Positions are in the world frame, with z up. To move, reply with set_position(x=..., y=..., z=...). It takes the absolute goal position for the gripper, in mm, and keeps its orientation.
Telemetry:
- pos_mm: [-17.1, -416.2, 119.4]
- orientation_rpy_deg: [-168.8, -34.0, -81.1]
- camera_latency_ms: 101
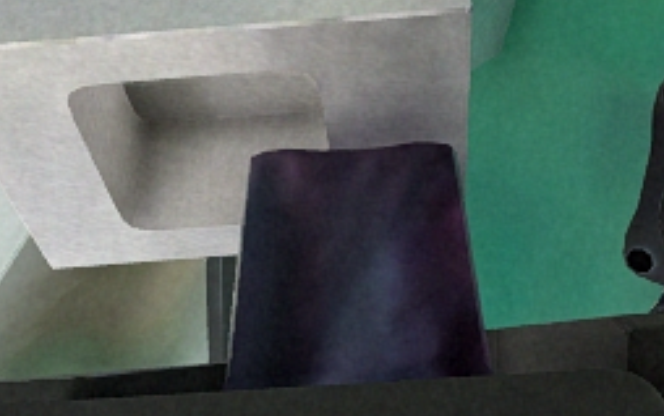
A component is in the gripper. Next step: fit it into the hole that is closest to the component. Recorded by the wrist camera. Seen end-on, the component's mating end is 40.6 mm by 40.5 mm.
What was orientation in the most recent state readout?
[-168.8, -34.0, -81.1]
